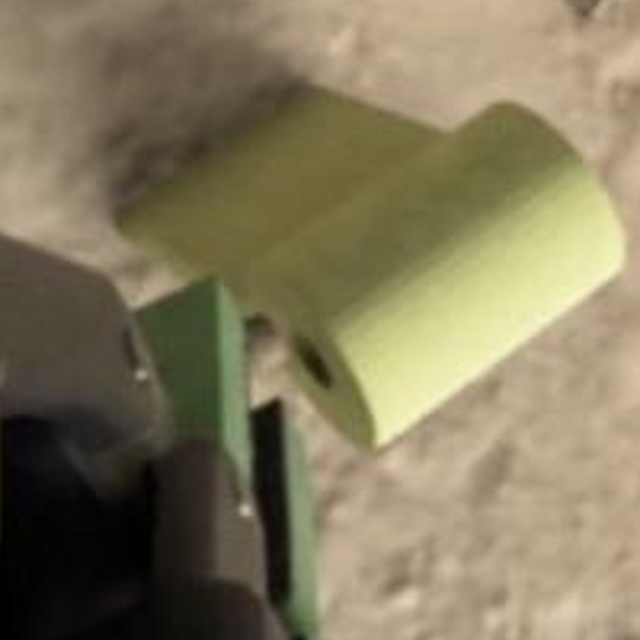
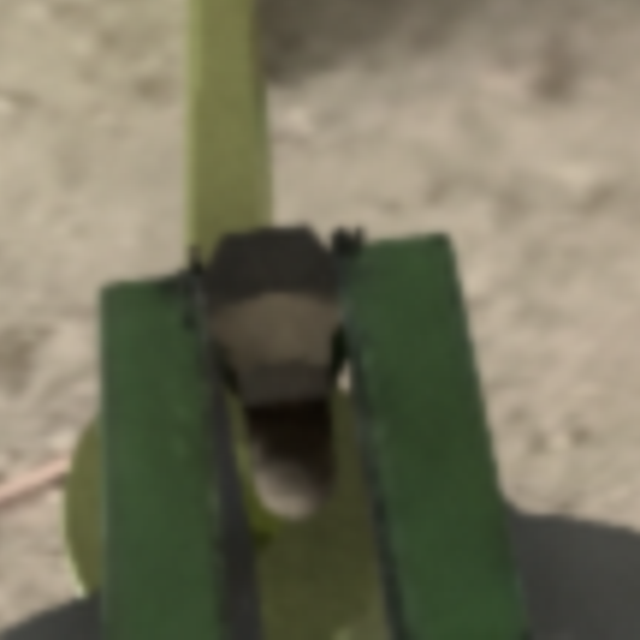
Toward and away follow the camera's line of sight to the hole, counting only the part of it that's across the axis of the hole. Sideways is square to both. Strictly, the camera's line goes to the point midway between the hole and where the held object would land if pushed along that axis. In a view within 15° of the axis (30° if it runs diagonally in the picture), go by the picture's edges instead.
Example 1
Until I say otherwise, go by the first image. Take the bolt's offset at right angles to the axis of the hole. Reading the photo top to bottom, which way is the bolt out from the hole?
Toward the top

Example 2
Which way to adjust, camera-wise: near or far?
Far.

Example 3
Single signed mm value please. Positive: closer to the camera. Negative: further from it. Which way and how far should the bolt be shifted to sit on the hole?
-2

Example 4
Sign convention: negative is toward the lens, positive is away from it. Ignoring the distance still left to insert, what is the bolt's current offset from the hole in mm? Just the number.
-2
